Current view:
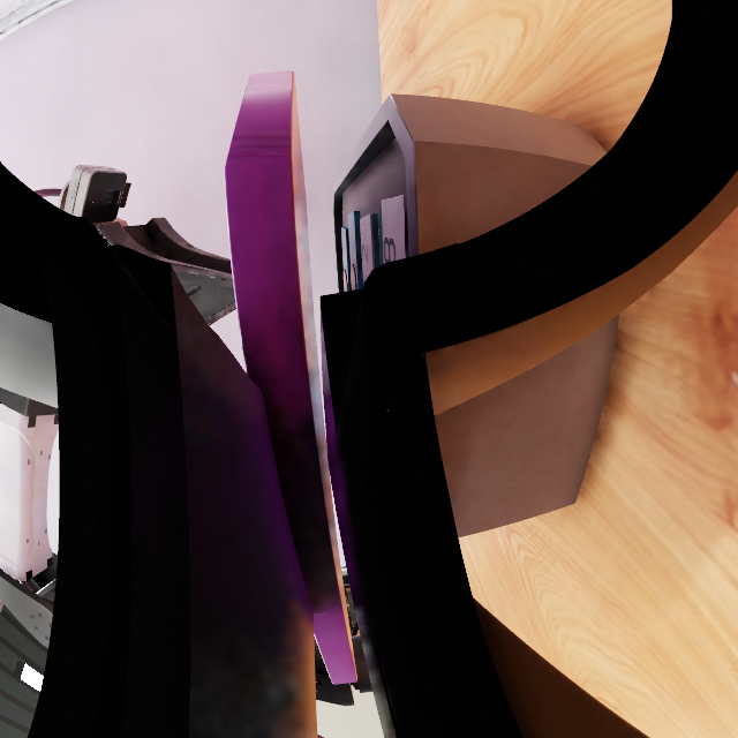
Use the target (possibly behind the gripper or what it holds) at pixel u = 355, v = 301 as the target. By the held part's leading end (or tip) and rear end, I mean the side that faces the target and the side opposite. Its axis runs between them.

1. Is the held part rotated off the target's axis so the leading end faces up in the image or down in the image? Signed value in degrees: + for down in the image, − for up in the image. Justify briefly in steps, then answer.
Leading end at (315, 345)
10 mm back along its center line: (289, 347)
If it were straight, that would be at (289, 347)
The difference has a component of 0.3 px up in the image
At about 2.65 px/mm, that's 0.3 / 2.65 = 0.1 mm
Its rear end leans asin(0.1 / 10) = 1° that way, so its leading end points down in the image
Final answer: 1
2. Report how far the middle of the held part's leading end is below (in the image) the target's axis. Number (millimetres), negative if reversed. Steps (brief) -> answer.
Leading end at (315, 345), target at (355, 301)
Gap along the axis ≈ 20.1 mm
Pushed straight on, it lands at (367, 339)
Its miss has a component of 39.4 px down in the image
Scale that way ≈ 2.37 px/mm
Offset = 39.4 / 2.37 = 16.6 mm
Final answer: 16.6
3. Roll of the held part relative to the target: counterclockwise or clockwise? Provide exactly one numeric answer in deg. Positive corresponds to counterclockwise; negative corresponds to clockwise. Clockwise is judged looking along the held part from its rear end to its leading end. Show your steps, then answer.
Across its leading end, its midline runs from (303, 168) to (330, 481)
Matched to the target, that would run from (303, 169) to (330, 482)
So it's rolled about 1° clockwise
Final answer: -1
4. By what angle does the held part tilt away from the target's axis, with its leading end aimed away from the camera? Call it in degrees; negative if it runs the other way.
-1
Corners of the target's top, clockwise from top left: (408, 63), (412, 581), (343, 361), (331, 187)
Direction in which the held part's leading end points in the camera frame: [0.99, -0.09, 0.13]
